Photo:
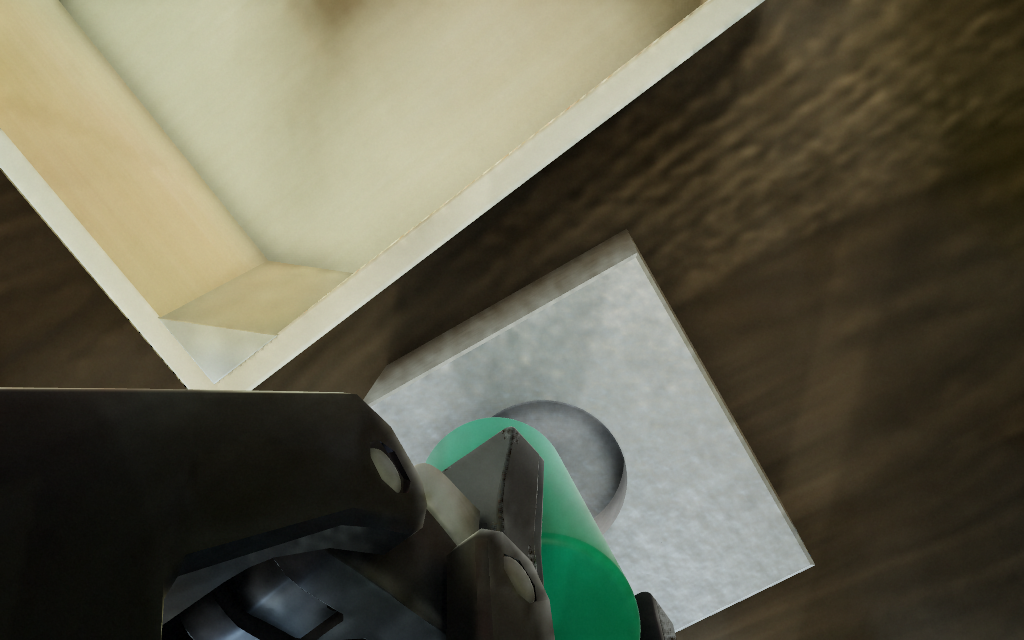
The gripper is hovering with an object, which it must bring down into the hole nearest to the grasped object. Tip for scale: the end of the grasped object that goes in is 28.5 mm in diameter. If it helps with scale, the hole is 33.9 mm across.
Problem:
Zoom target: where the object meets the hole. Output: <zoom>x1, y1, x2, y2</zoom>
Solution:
<zoom>260, 240, 660, 640</zoom>
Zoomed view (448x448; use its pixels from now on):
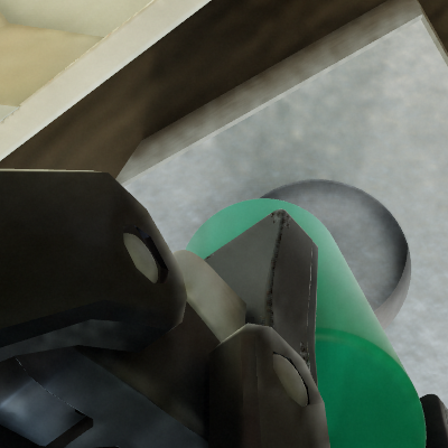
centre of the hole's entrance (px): (317, 269)
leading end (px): (260, 277)
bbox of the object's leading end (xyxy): [177, 196, 341, 357]
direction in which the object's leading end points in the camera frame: [-0.10, -0.14, 0.98]
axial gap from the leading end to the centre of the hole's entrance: 9.2 mm
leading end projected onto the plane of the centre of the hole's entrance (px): (264, 257)
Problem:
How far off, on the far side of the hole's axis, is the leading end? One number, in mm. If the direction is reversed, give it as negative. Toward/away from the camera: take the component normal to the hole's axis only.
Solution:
-1.0
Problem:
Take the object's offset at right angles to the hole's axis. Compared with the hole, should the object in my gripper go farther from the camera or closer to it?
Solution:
It should go farther from the camera.
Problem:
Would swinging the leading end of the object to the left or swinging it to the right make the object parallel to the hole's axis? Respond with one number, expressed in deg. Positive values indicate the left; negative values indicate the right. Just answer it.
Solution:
-8.6
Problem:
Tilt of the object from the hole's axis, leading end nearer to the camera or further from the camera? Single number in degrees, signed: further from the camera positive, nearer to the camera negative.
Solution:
+6.4
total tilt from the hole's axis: 10.7°
